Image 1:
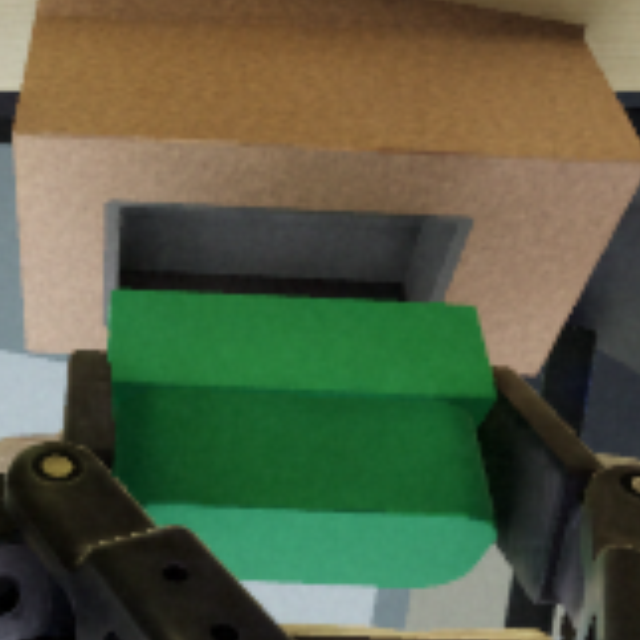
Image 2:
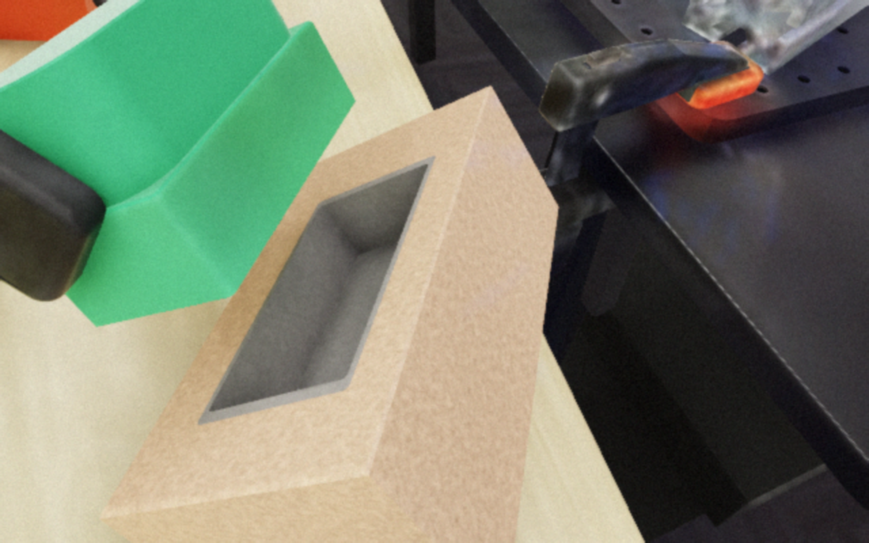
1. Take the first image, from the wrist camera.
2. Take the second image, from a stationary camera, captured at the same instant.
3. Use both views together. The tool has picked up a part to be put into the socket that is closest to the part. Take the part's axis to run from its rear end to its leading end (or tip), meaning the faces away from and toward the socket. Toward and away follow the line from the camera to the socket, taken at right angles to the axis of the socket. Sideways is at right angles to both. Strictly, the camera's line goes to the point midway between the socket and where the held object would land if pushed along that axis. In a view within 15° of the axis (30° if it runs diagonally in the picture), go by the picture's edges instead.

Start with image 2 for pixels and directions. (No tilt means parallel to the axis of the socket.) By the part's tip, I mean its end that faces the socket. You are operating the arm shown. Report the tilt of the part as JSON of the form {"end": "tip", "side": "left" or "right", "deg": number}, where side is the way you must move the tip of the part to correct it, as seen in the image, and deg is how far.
{"end": "tip", "side": "right", "deg": 5}
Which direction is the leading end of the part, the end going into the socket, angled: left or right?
left
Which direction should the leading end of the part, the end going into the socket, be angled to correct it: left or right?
right
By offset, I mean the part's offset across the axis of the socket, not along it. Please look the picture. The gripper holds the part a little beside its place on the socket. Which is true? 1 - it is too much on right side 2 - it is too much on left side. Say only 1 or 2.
2
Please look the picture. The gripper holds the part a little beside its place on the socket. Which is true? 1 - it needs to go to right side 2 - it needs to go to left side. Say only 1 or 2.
1
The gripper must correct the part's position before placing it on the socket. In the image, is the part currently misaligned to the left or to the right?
To the left
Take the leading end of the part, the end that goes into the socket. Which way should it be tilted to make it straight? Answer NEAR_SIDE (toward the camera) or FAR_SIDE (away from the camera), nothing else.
NEAR_SIDE
